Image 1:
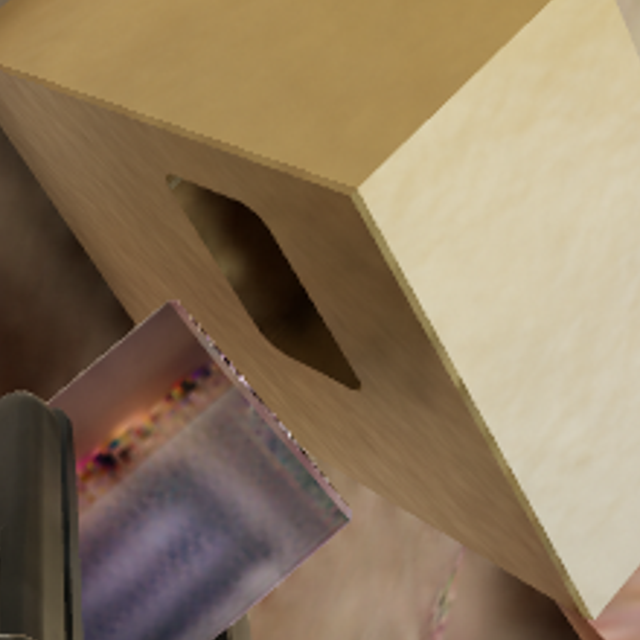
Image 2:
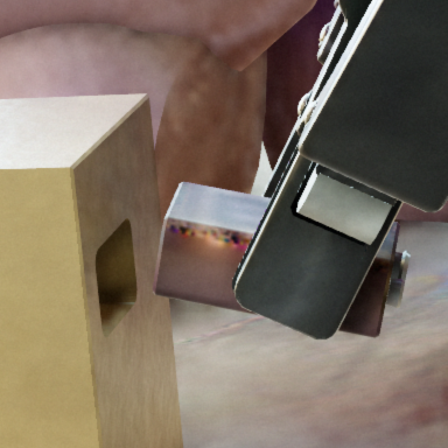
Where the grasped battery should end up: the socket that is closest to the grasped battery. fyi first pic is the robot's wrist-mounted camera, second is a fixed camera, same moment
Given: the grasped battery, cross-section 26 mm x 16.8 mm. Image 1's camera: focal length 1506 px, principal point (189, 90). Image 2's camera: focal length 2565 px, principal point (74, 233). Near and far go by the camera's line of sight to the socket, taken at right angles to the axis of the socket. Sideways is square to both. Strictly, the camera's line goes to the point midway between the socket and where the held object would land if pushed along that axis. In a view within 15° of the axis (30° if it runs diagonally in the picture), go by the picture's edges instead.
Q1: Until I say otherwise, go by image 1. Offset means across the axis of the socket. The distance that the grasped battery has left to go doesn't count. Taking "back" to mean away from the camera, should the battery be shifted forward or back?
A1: back
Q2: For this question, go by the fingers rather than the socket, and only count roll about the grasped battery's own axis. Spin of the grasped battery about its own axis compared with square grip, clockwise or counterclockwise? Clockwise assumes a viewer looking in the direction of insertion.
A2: Clockwise
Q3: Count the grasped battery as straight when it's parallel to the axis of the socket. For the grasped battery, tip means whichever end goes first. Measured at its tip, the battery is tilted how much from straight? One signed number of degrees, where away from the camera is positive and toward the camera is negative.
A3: -15°
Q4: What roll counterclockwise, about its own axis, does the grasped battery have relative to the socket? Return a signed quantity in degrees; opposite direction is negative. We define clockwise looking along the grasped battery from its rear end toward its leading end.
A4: 3
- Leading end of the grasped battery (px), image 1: (264, 405)
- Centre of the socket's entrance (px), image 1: (262, 282)
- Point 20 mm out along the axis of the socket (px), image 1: (125, 416)
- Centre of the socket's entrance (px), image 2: (116, 277)
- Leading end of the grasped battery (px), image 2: (166, 237)
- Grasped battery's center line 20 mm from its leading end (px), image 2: (265, 256)
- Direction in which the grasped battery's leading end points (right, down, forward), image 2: [-0.97, -0.19, 0.12]
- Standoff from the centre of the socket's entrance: 9 mm
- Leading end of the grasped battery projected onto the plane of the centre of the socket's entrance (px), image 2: (122, 238)
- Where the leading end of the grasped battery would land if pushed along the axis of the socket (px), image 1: (325, 343)
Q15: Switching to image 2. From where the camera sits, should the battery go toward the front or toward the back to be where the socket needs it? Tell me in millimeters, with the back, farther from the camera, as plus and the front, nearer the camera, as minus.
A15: -4 mm
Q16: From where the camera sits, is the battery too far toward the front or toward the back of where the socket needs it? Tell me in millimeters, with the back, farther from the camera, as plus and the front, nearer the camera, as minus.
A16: +4 mm
